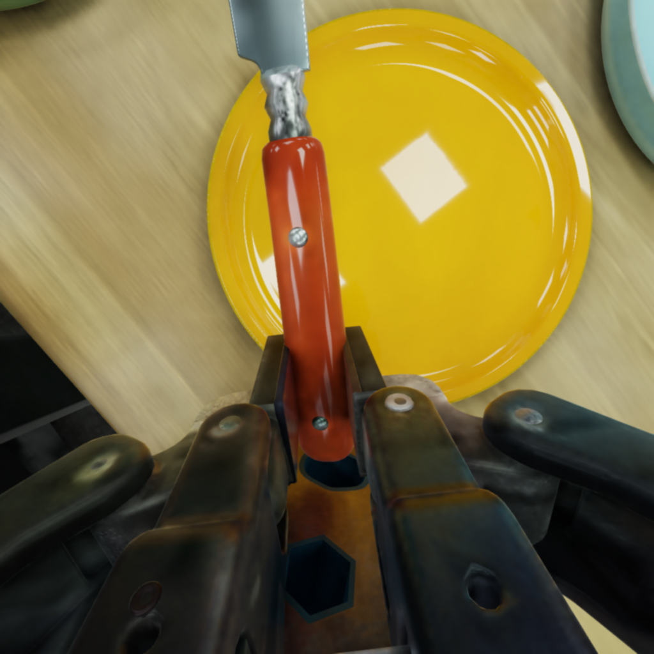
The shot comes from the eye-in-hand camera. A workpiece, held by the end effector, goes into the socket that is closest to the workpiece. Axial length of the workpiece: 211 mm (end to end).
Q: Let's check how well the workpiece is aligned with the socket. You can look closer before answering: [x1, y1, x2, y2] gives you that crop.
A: [200, 220, 490, 510]
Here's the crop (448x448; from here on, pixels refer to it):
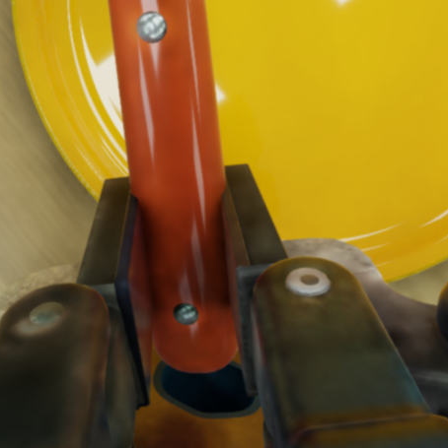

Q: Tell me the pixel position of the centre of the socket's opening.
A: [208, 382]

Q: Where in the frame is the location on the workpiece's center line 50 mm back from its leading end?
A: [170, 125]

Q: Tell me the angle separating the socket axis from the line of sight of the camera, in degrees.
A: 50.1 degrees

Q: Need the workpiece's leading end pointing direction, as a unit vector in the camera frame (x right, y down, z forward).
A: [0.10, 0.94, 0.32]

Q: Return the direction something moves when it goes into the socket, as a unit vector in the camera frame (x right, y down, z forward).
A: [-0.13, 0.95, 0.28]

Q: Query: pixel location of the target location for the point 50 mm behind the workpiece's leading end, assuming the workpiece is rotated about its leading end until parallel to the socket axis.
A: [237, 124]

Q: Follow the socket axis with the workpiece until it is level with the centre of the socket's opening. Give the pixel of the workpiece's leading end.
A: [196, 390]

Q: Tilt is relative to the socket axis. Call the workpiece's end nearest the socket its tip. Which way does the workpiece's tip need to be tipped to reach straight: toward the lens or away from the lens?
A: Toward the lens, by 4.0°.

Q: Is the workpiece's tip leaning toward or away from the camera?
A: It's leaning away from the camera.

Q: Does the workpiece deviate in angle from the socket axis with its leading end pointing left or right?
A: right

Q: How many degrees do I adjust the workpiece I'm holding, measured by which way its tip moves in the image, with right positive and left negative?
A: -12.8°

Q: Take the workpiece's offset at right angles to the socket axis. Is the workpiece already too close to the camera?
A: Yes

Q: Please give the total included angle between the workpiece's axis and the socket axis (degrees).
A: 13.4 degrees
